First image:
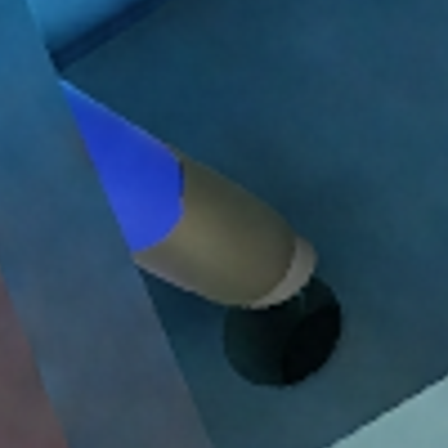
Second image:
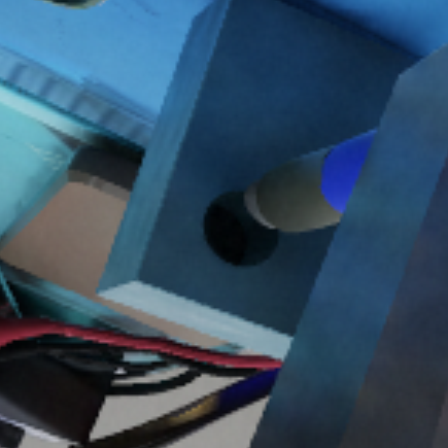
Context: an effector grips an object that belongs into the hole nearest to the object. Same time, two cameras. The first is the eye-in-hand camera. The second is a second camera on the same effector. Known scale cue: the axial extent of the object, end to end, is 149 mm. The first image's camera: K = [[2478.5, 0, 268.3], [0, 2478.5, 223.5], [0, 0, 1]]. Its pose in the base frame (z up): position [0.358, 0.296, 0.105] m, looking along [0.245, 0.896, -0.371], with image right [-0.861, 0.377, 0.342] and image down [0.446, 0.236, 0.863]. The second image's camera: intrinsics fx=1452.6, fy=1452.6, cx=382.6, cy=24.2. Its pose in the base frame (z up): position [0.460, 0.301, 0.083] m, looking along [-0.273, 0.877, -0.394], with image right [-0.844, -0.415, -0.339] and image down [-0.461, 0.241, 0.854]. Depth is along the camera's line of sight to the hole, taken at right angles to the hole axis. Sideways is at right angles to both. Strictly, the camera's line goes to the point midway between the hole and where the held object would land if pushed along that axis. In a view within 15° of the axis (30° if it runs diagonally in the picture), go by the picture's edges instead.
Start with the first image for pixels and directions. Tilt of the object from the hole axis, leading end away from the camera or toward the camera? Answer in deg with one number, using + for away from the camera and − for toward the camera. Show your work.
Leading end at [269, 269]
30 mm back along its center line: [115, 184]
If it were straight, that would be at [111, 177]
The difference has a component of 6.5 px toward the camera
At about 12.16 px/mm, that's 6.5 / 12.16 = 0.5 mm
Its rear end leans asin(0.5 / 30) = 1° that way, so its leading end points away from the camera
Answer: 1
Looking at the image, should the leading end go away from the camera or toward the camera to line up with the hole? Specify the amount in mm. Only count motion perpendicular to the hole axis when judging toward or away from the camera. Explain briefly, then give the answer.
The first image: leading end at [269, 269], hole at [281, 328]
The second image: leading end at [273, 204], hole at [241, 228]
Let g be the gap along the axis, d the offset away from the first image's camera, and s the offset downward in the first image
s ≈ -3.8 mm
In the first image it looks 3.1 mm out along the axis: 0.42 g + 0.91 d + 0.02 s = 3.1
In the second image it looks -1.6 mm across the axis (down is positive): -0.99 d - 0.12 s = -1.6
Solving: g = 3.1 mm, d = 2.1 mm
Answer: 2.1 mm toward
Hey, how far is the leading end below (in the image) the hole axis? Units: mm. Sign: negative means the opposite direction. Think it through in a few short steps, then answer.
Leading end at [269, 269], hole at [281, 328]
Gap along the axis ≈ 3.2 mm
Pushed straight in, it lands at [284, 278]
Its miss has a component of 45.3 px up in the image
Scale that way ≈ 12.02 px/mm
Offset = 45.3 / 12.02 = 3.8 mm
Answer: -3.8
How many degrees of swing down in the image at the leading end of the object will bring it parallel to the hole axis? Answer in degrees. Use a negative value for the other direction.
1
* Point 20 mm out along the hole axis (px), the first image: [183, 276]
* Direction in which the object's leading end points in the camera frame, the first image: [0.37, 0.22, 0.90]
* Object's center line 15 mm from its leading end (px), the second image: [315, 190]
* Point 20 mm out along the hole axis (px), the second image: [296, 208]
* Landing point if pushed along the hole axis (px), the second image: [264, 207]
